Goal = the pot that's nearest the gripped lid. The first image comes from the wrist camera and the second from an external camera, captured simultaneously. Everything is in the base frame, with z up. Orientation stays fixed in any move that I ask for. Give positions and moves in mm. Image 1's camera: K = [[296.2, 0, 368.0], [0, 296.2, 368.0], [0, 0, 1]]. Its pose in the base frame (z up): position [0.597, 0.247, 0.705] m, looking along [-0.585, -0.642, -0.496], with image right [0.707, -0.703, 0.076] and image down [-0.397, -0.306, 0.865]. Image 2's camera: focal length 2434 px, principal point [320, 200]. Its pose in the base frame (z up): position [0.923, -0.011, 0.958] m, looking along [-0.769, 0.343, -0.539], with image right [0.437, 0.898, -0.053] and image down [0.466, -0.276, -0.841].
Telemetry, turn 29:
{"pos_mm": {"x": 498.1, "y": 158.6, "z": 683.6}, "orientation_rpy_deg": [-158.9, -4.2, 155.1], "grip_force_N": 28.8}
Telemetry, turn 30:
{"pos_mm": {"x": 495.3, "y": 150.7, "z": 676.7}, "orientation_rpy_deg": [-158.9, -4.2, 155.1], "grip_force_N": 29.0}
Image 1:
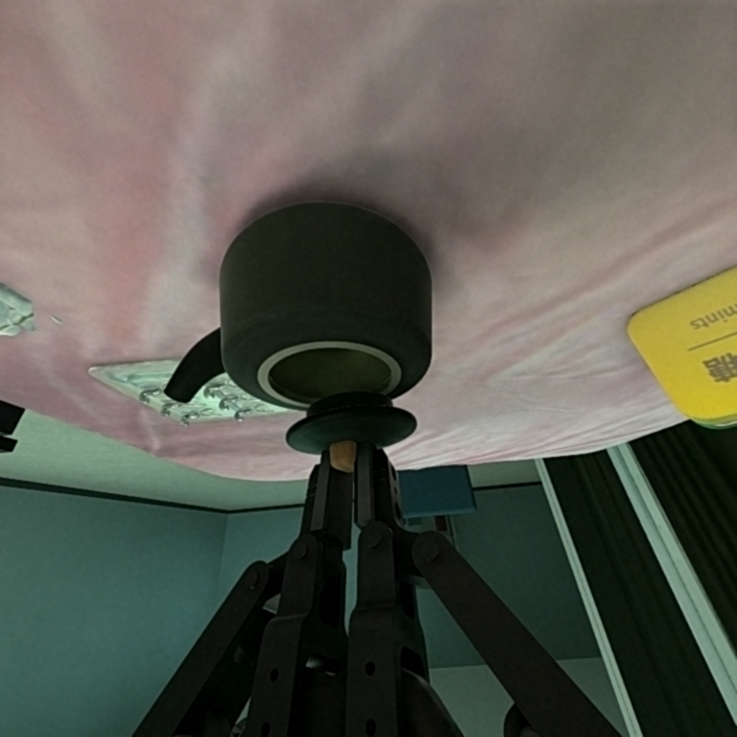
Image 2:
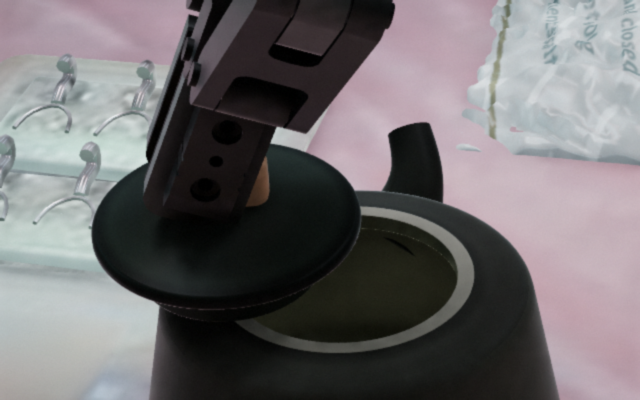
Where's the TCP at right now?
{"x": 495.3, "y": 150.7, "z": 676.7}
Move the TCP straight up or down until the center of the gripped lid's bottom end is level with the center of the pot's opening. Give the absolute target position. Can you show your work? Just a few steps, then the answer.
Now at {"x": 495.3, "y": 150.7, "z": 676.7}
Move by {"x": 0.0, "y": 0.0, "z": -3.1}
x: 495.3 + 0.0 = 495.3
y: 150.7 + 0.0 = 150.7
z: 676.7 - 3.1 = 673.6
Final answer: {"x": 495.3, "y": 150.7, "z": 673.6}
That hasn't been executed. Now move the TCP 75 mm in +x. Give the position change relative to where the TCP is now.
{"x": 75.0, "y": 0.0, "z": 0.0}
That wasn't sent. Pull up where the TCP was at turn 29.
{"x": 498.1, "y": 158.6, "z": 683.6}
